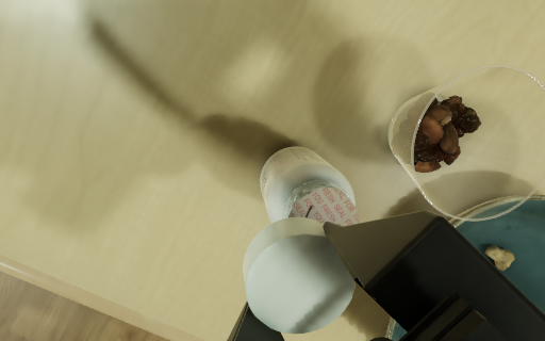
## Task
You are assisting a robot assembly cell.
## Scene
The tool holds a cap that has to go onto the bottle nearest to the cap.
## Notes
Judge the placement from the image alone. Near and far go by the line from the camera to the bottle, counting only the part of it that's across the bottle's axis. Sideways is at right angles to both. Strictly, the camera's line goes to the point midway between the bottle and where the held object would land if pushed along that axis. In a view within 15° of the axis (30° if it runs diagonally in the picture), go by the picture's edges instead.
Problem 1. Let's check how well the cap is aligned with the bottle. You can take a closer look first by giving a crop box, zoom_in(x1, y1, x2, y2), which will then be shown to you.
zoom_in(160, 101, 400, 341)
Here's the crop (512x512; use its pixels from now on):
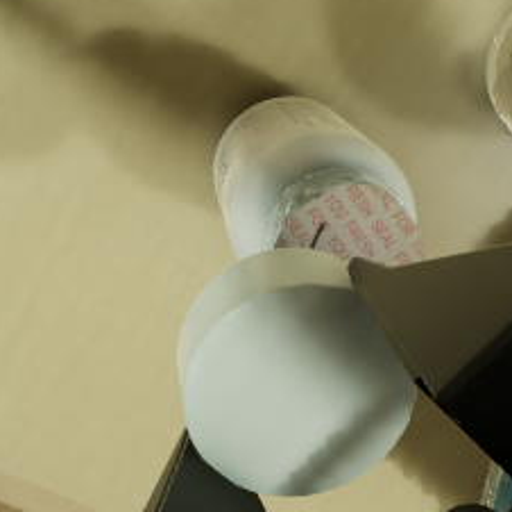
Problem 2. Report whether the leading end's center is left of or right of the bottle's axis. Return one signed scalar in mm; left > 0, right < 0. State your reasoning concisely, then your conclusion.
Leading end at [285, 348], bottle at [351, 262]
Gap along the axis ≈ 22.7 mm
Pushed straight on, it lands at [269, 301]
Its miss has a component of 90.8 px left
Scale that way ≈ 4.27 px/mm
Offset = 90.8 / 4.27 = 21.3 mm
Final answer: 21.3
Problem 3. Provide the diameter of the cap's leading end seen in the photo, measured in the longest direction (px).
217 px
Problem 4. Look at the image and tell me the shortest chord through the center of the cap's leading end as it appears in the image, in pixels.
192 px
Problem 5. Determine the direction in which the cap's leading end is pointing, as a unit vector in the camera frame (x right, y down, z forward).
[-0.12, -0.24, 0.96]
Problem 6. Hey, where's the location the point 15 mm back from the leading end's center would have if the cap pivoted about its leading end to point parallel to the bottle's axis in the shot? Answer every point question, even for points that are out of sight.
[299, 388]
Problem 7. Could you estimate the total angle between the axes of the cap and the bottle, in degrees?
1°
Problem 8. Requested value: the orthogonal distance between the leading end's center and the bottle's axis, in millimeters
21.3 mm
